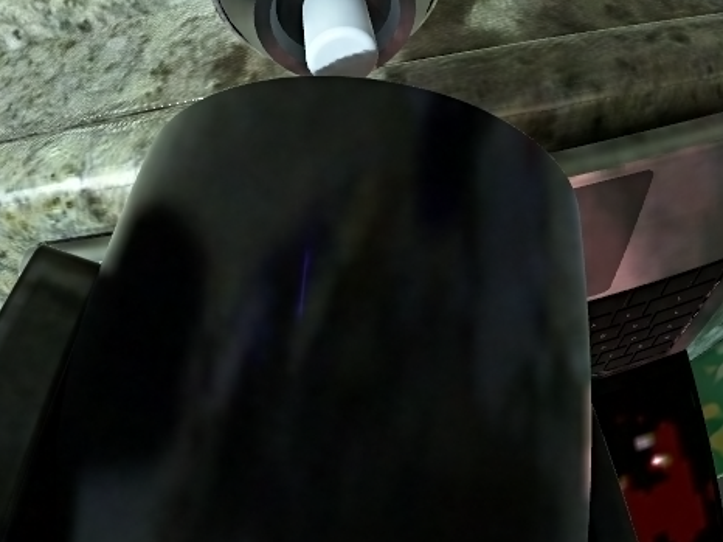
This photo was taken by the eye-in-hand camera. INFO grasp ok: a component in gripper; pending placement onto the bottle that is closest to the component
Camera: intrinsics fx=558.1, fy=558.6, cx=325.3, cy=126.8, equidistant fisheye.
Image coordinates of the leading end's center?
[356, 234]
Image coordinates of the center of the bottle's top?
[343, 61]
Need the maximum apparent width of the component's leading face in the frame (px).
436 px
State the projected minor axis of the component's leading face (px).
240 px
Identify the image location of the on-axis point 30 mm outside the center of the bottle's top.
[366, 205]
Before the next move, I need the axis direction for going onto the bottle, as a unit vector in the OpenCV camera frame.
[-0.07, -0.68, 0.73]
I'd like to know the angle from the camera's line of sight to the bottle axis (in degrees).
37°
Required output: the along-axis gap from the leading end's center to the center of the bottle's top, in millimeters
35 mm
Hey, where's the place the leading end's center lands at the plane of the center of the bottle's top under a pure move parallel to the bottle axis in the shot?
[332, 60]
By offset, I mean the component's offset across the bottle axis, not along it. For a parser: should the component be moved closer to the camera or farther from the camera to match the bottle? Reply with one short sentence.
It should be moved farther from the camera.
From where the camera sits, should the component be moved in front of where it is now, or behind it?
behind
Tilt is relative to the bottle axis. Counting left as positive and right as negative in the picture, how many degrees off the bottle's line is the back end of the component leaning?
14°
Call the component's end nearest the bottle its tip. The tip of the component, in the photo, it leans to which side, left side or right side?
right
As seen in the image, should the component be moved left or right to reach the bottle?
Right
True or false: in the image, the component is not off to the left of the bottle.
False
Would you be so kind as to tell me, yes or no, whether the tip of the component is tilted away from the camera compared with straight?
No
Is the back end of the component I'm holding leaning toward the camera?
No.
